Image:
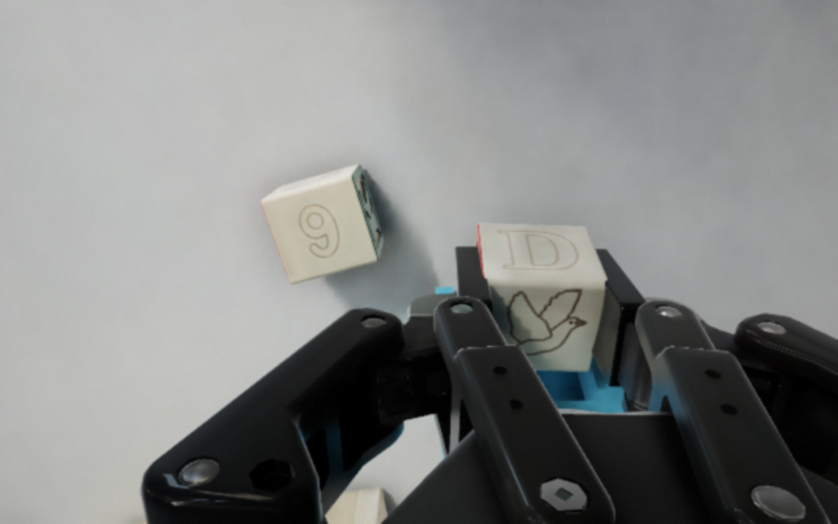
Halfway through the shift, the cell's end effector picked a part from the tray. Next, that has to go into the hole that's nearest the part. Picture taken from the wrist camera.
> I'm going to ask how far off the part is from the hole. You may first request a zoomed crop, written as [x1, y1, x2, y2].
[390, 170, 670, 450]
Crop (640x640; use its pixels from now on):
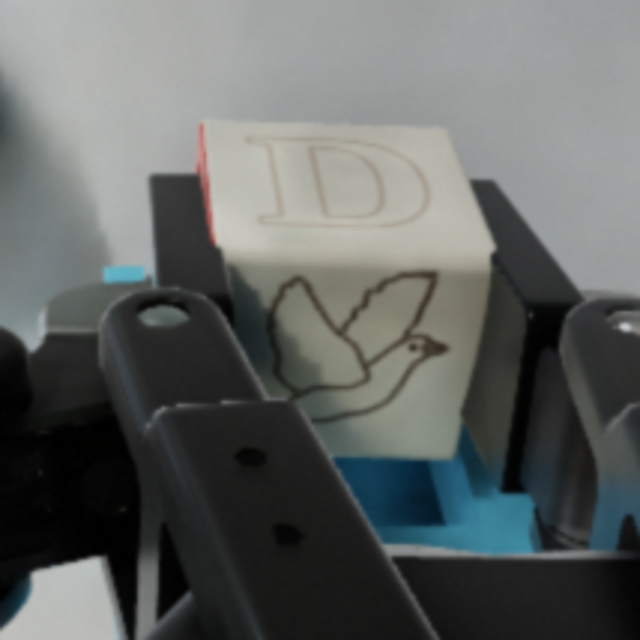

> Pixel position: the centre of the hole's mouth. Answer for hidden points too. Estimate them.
(328, 430)

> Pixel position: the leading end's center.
(309, 381)

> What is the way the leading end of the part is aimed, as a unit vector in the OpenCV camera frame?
[-0.02, 0.84, 0.54]

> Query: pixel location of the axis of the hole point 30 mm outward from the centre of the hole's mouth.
(351, 260)

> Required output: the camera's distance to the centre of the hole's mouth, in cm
18.3 cm

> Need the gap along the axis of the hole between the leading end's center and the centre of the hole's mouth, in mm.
8.5

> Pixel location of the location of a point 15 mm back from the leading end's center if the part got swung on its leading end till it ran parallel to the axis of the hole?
(319, 296)

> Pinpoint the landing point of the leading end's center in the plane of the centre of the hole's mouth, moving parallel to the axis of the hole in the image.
(304, 426)

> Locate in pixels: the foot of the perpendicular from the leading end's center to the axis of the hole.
(334, 386)

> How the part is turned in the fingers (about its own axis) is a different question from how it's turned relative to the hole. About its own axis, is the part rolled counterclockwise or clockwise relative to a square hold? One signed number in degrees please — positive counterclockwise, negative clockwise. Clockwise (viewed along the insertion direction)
-1

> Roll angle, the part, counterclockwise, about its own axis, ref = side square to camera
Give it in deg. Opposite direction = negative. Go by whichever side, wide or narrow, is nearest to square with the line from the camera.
12

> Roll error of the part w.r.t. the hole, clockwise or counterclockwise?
Clockwise

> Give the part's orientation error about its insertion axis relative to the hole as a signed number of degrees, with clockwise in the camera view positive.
3°

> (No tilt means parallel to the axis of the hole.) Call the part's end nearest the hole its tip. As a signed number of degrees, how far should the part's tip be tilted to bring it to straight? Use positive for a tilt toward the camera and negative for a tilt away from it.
-8°

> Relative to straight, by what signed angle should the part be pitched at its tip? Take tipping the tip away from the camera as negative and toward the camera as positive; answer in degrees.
-8°

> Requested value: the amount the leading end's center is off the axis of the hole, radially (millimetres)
3.2
